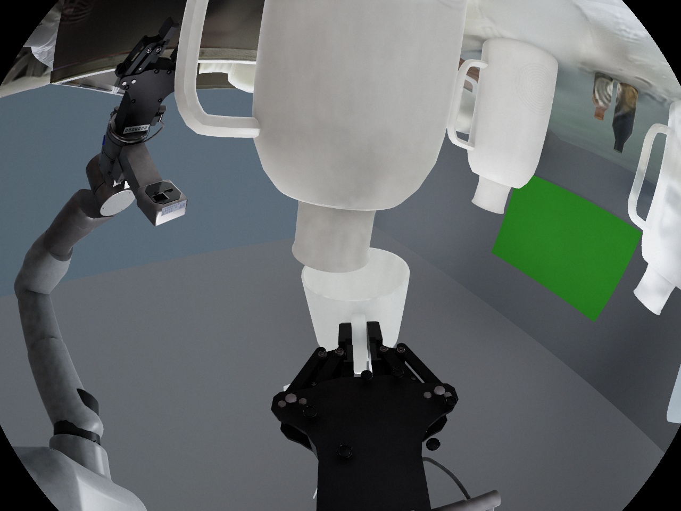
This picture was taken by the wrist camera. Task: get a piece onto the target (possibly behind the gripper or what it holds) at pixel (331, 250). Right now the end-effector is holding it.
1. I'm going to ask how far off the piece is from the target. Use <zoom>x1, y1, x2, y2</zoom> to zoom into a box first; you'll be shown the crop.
<zoom>250, 160, 480, 390</zoom>
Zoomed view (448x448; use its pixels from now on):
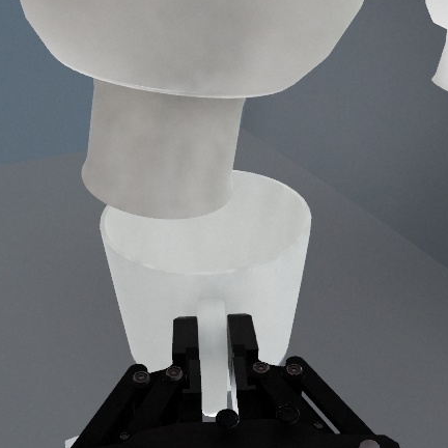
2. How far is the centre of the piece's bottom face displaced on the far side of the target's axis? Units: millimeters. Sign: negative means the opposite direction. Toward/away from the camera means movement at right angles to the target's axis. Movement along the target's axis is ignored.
5
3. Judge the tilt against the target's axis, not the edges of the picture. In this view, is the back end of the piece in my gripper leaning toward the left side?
No
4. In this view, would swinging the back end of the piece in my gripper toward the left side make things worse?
No
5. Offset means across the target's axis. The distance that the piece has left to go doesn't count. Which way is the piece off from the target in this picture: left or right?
right
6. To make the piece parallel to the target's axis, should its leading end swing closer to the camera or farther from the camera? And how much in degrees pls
closer, 3 degrees
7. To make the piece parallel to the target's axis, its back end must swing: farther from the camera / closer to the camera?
farther
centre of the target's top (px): (157, 176)
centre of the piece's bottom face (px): (205, 212)
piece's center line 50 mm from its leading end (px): (208, 302)
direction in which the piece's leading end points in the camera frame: [-0.06, -0.90, -0.44]
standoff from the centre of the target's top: 17 mm
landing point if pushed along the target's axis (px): (211, 178)
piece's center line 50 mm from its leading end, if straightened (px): (188, 297)
